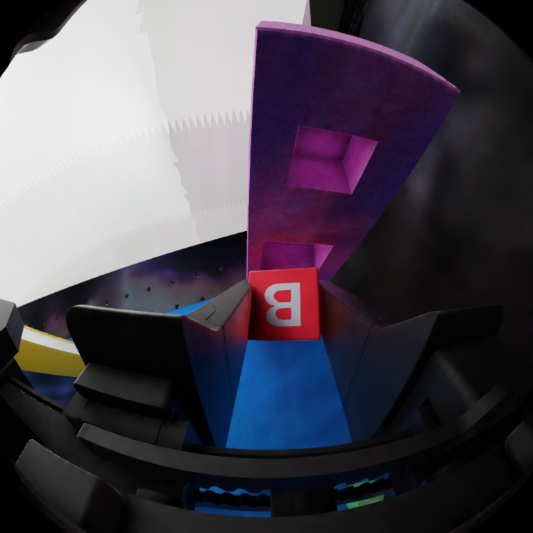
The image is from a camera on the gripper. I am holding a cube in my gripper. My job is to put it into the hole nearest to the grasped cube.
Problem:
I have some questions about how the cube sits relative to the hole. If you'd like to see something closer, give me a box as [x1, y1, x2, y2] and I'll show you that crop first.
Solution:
[210, 200, 400, 390]
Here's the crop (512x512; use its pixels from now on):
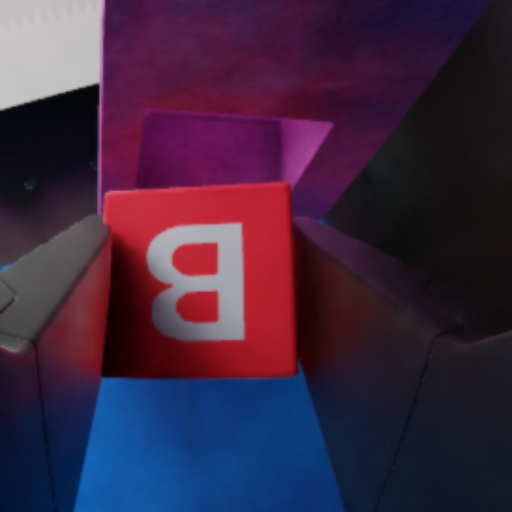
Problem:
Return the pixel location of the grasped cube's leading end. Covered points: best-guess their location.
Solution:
(207, 210)
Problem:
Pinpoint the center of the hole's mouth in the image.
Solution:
(225, 160)
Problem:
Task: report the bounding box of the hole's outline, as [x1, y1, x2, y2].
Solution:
[134, 108, 334, 199]
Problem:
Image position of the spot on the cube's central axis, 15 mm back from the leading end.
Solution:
(208, 293)
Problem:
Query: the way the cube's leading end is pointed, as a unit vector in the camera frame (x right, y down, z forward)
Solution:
[0.01, -0.95, 0.32]
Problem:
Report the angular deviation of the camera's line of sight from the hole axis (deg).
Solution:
62
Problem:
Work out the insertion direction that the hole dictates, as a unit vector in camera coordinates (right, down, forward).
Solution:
[0.03, -0.90, 0.44]
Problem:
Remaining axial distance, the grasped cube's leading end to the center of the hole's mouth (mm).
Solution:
9 mm
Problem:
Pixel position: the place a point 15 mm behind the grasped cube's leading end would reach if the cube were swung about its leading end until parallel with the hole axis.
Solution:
(207, 291)
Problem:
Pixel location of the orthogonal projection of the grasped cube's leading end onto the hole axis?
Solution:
(226, 207)
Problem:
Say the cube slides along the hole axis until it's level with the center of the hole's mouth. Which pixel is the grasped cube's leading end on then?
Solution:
(206, 164)
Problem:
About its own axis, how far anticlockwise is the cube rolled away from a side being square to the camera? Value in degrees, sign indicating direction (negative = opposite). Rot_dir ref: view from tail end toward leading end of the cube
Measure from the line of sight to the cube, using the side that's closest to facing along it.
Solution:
7
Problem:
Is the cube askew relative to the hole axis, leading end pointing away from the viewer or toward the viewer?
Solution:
toward
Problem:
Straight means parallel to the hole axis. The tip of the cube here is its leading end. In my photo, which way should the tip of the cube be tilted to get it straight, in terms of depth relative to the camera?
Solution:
Away from the camera
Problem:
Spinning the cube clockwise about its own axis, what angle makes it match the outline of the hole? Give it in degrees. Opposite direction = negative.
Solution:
16
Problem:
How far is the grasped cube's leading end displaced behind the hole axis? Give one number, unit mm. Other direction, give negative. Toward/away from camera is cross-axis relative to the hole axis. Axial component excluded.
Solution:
2
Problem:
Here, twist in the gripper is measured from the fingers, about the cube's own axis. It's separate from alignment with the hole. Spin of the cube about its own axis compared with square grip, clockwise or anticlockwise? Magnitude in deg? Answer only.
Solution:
13° anticlockwise
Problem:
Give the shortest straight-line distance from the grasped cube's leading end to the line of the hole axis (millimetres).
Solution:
4
